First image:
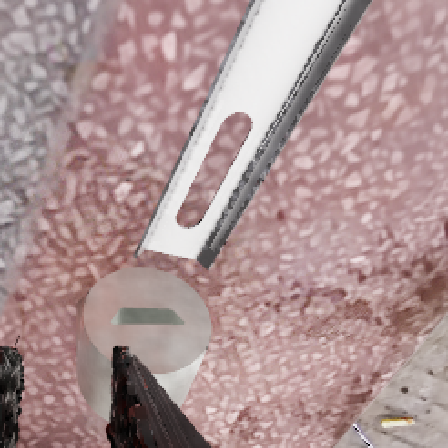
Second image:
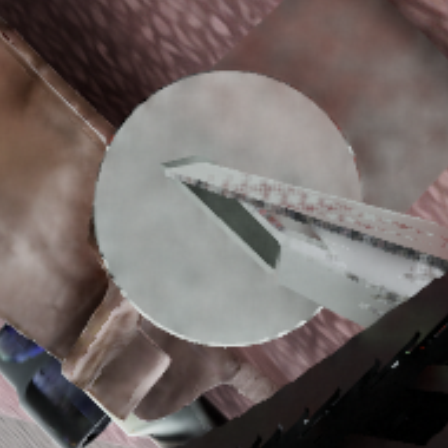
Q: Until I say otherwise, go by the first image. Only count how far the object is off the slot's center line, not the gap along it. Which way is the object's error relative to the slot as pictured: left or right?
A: Right

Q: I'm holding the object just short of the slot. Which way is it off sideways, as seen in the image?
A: Right.

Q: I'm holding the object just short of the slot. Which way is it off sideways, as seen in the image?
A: Right.

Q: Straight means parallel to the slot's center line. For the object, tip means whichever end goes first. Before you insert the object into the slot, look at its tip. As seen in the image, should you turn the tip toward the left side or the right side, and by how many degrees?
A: The right side, 10.1 degrees

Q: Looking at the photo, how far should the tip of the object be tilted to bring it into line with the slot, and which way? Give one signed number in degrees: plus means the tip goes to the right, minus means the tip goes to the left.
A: 10.1°

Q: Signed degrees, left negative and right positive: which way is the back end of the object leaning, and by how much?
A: +10.1°

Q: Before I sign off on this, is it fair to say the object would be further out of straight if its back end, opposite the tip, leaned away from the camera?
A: Yes

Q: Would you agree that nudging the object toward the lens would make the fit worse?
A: No

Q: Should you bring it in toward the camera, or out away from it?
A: In toward the camera
